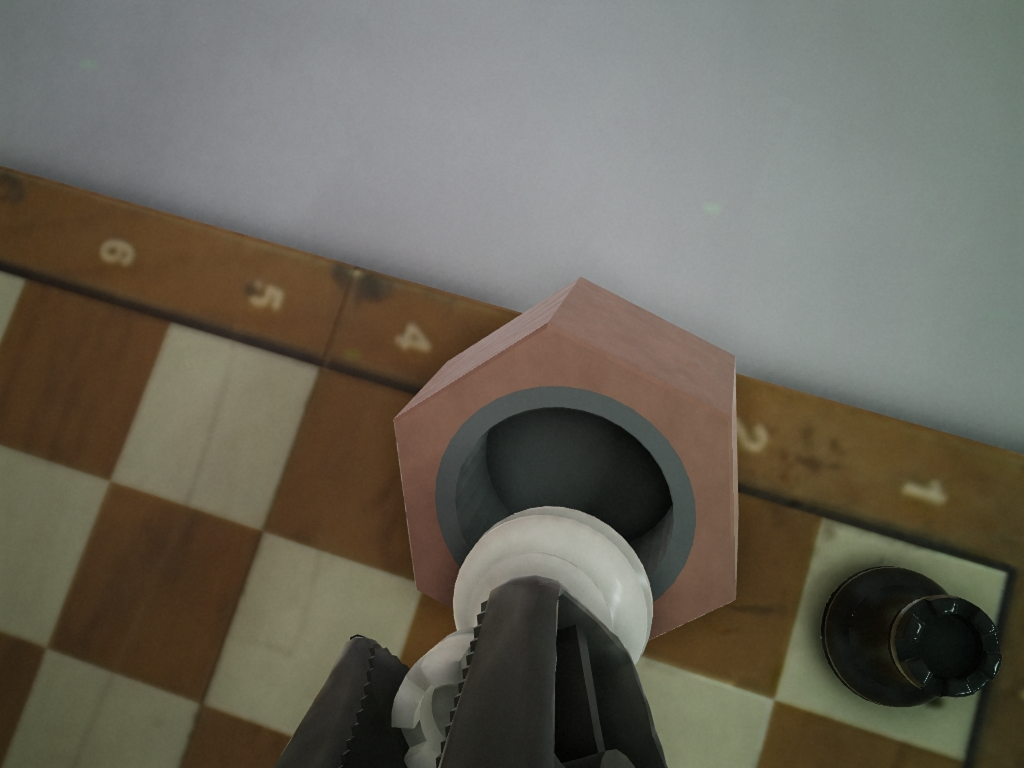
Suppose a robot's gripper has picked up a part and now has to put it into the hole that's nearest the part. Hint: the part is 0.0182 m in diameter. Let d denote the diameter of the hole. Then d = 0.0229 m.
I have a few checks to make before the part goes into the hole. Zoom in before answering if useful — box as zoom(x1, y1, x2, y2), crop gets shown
zoom(360, 320, 800, 760)
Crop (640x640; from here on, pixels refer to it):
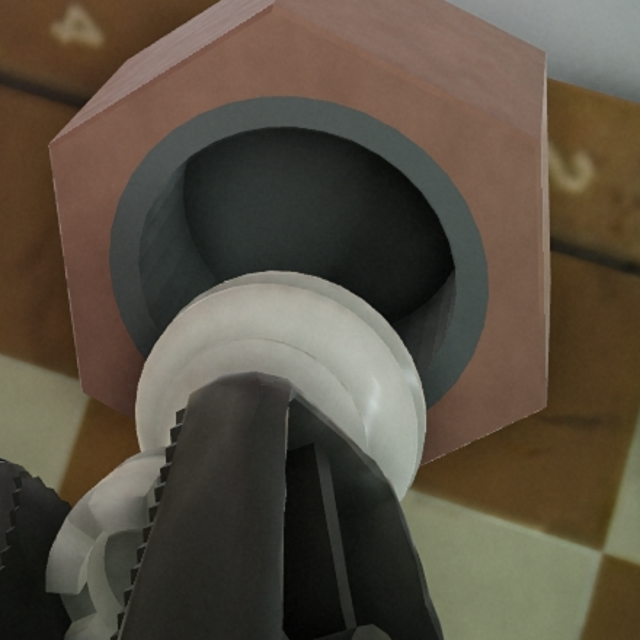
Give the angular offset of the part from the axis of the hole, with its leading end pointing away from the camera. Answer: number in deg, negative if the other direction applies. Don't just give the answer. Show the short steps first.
Leading end at (288, 404)
10 mm back along its center line: (244, 465)
If it were straight, that would be at (257, 493)
The difference has a component of 19.4 px towards the camera
At about 14.42 px/mm, that's 19.4 / 14.42 = 1.3 mm
Its back end leans asin(1.3 / 10) = 7° that way, so its leading end points away from the camera
Answer: 7
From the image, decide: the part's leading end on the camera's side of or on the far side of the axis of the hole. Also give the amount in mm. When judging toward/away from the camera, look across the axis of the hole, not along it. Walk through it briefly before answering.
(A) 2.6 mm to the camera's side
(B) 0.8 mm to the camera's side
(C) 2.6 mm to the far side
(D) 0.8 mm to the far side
Leading end at (288, 404), hole at (293, 278)
Gap along the axis ≈ 11.7 mm
Pushed straight in, it lands at (317, 321)
Its miss has a component of 31.7 px away from the camera
Scale that way ≈ 12.38 px/mm
Offset = 31.7 / 12.38 = 2.6 mm
Answer: C
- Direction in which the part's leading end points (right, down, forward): [0.30, -0.15, 0.94]
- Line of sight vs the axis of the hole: 28°
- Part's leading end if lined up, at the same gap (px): (261, 357)
